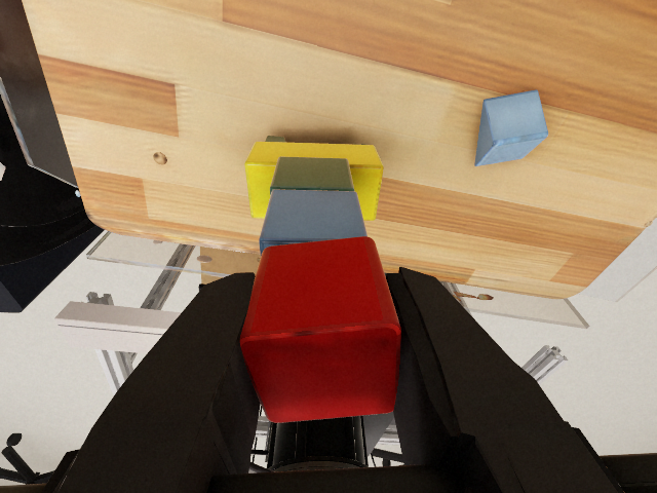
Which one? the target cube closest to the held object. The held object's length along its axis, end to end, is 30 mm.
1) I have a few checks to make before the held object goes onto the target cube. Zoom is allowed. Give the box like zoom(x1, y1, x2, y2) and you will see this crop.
zoom(200, 190, 440, 430)
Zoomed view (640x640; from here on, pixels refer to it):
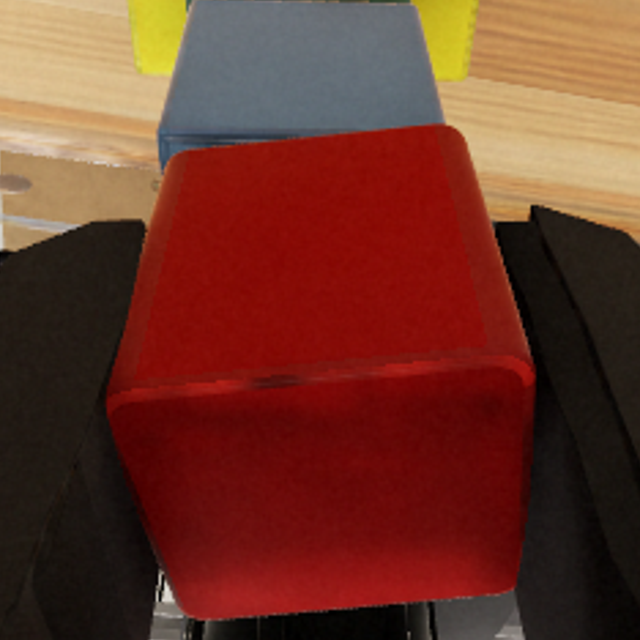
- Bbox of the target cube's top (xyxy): [151, 132, 454, 334]

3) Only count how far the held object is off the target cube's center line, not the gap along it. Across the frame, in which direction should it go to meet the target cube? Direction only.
left
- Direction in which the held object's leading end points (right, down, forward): [-0.03, -0.54, 0.84]
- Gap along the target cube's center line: 2 mm

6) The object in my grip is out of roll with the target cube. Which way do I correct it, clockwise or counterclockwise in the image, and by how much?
Clockwise, by 8.1°.

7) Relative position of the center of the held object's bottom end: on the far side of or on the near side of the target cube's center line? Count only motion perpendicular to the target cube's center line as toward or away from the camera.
Near side

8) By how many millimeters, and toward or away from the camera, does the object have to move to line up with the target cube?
1 mm away from the camera.

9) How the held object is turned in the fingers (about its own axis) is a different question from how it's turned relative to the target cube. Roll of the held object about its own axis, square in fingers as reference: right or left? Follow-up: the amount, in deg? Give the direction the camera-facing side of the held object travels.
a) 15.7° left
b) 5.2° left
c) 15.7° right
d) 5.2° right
b

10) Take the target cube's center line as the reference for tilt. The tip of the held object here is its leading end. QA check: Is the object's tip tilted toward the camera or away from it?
The tip is tilted 4.4° away from the camera.

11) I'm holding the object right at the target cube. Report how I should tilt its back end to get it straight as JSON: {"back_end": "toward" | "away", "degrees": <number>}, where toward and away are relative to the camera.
{"back_end": "away", "degrees": 4.4}
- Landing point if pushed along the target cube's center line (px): (328, 239)
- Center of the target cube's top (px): (302, 244)

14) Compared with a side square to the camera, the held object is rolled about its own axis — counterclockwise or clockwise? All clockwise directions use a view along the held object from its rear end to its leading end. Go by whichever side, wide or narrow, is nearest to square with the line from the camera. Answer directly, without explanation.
Counterclockwise
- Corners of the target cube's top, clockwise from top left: (151, 132), (454, 137), (424, 334), (176, 333)
